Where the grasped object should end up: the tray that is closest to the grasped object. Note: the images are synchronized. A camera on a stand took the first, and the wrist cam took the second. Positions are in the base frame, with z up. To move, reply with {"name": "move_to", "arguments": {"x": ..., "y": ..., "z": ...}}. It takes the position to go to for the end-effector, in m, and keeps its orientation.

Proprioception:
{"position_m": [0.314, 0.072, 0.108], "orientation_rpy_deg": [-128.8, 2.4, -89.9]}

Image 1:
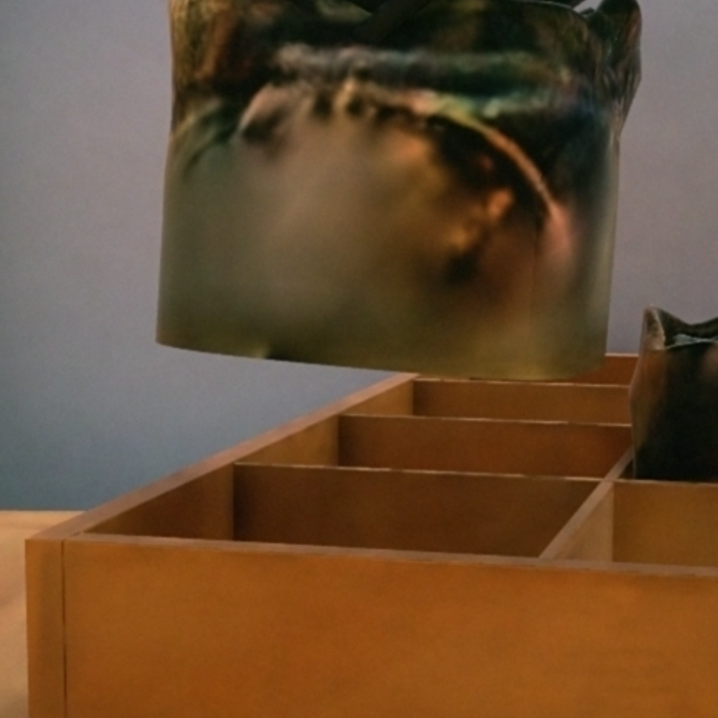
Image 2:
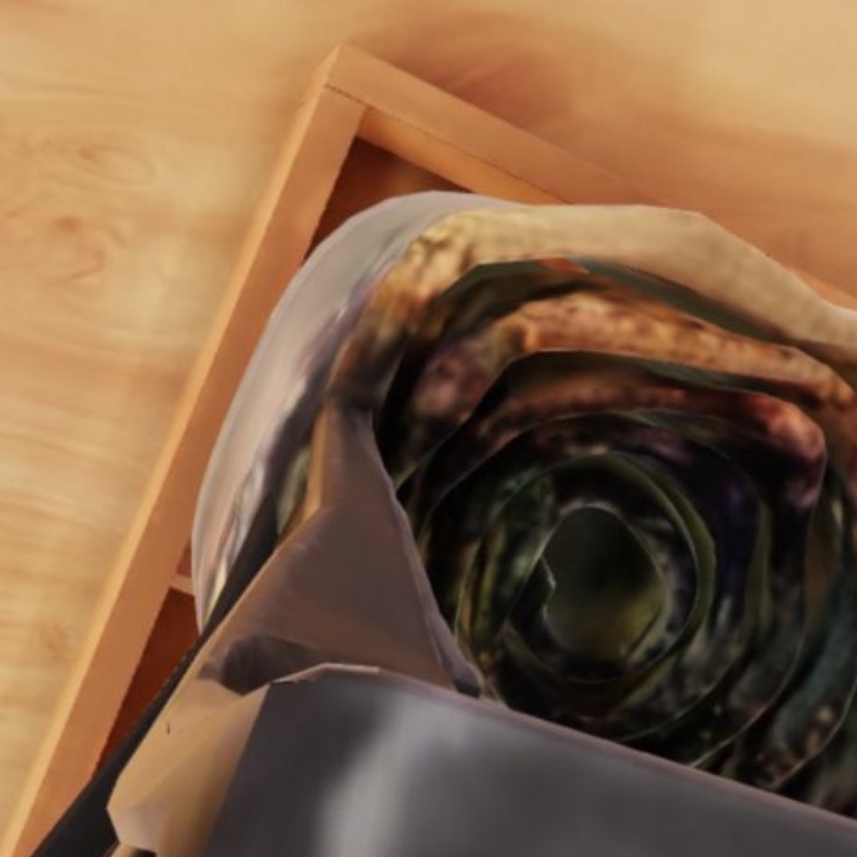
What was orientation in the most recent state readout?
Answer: [-128.8, 2.4, -89.9]

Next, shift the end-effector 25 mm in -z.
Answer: {"name": "move_to", "arguments": {"x": 0.314, "y": 0.072, "z": 0.083}}
